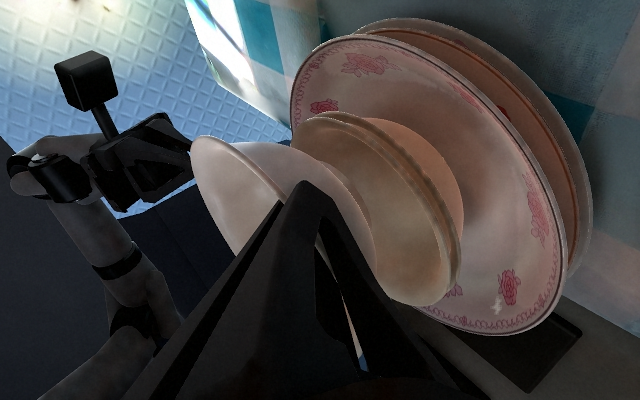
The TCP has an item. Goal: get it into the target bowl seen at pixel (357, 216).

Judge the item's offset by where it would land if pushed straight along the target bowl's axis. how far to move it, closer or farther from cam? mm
farther, 11.2 mm

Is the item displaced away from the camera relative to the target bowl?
No

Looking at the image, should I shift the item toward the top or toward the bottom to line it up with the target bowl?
Shift it toward the bottom of the image.

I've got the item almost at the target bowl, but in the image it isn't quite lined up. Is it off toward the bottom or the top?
top

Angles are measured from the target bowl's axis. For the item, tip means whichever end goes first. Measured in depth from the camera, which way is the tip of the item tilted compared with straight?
Away from the camera

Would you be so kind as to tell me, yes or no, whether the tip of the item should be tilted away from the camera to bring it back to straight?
No
